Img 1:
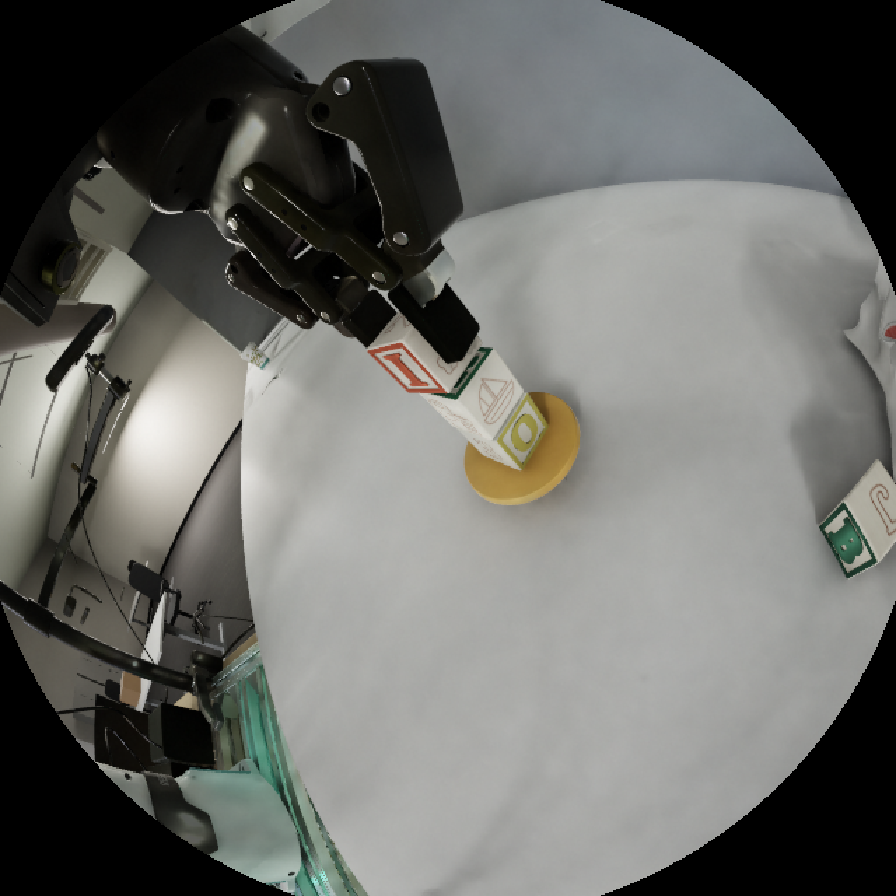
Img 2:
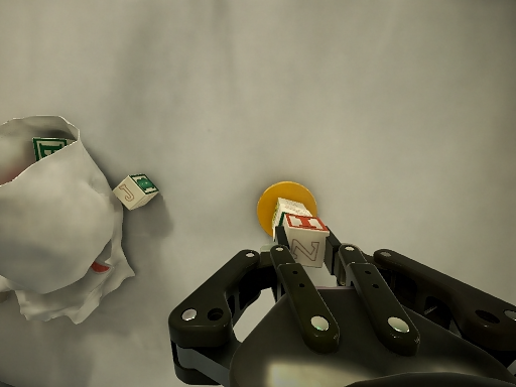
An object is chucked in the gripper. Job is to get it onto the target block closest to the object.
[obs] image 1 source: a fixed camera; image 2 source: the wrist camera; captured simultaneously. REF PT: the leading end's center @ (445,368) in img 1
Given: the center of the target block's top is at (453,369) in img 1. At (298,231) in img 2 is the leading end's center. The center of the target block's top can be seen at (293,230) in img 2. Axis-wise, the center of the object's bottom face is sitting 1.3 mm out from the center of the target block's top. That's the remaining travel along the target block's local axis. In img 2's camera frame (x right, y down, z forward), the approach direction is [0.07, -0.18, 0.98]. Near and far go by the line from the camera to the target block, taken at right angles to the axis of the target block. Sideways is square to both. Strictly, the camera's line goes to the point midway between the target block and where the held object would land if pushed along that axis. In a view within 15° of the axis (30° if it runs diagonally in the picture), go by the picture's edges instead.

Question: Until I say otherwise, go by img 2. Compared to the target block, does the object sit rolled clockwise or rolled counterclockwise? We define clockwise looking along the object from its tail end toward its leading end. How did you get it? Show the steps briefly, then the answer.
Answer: Across its leading end, its midline runs from (281,229) to (315,233)
Matched to the target block, that would run from (282,227) to (315,235)
So it's rolled about 7° counterclockwise
Answer: Counterclockwise

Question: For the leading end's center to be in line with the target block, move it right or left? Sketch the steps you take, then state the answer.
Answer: Leading end at (298,231), target block at (293,230)
Gap along the axis ≈ 1.3 mm
Pushed straight on, it lands at (298,230)
Its miss has a component of 4.5 px right
Scale that way ≈ 1.13 px/mm
Offset = 4.5 / 1.13 = 4.0 mm
Answer: Left

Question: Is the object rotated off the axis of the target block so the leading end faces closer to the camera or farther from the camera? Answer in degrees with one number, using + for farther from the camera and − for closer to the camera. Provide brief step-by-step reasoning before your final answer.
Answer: Leading end at (298,231)
30 mm back along its center line: (305,248)
If it were straight, that would be at (304,246)
The difference has a component of 2.3 px farther from the camera
At about 1.28 px/mm, that's 2.3 / 1.28 = 1.8 mm
Its tail end leans asin(1.8 / 30) = 3° that way, so its leading end points closer to the camera
Answer: -3

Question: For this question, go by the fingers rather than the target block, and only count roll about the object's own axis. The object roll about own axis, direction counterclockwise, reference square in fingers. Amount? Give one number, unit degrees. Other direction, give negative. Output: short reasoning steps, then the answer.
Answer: Across its leading end, its midline runs from (281,229) to (315,233)
Square in the fingers, that would run from (281,231) to (316,231)
So it's rolled about 8° clockwise
Answer: -8
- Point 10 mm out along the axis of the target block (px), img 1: (440,354)
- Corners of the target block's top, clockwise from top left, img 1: (451,344), (495,346), (456,401), (416,391)
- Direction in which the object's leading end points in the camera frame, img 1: [0.58, 0.56, 0.60]
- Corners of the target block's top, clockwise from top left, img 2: (281,210), (315,219), (305,250), (272,241)
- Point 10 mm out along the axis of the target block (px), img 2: (295,235)
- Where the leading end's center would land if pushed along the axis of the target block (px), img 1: (446,370)
